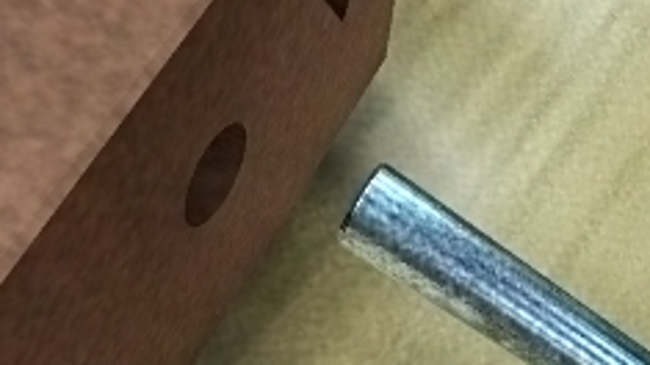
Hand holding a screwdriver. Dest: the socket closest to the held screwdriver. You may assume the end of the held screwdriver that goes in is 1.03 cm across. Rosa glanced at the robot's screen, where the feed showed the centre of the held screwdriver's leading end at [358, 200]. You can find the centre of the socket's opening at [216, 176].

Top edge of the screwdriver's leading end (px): [382, 160]
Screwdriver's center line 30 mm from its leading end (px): [574, 347]
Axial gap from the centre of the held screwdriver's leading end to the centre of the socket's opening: 11.8 mm
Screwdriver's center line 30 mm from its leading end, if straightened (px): [586, 337]
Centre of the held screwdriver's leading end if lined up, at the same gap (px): [331, 241]
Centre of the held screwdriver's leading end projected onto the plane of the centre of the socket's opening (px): [249, 136]
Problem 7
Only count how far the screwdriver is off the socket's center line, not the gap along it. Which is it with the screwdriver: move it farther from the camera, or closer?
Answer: Move it closer to the camera, 3.6 mm.
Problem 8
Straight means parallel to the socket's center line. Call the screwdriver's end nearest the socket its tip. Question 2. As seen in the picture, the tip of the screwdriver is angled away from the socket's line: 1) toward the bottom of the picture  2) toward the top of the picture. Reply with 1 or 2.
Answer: 2
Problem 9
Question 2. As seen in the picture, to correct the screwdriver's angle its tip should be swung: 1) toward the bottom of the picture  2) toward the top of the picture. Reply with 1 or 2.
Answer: 1
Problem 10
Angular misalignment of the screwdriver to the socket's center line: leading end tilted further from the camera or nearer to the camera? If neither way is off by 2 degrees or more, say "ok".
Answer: Nearer
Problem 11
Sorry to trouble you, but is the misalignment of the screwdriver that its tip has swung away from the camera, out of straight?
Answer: No
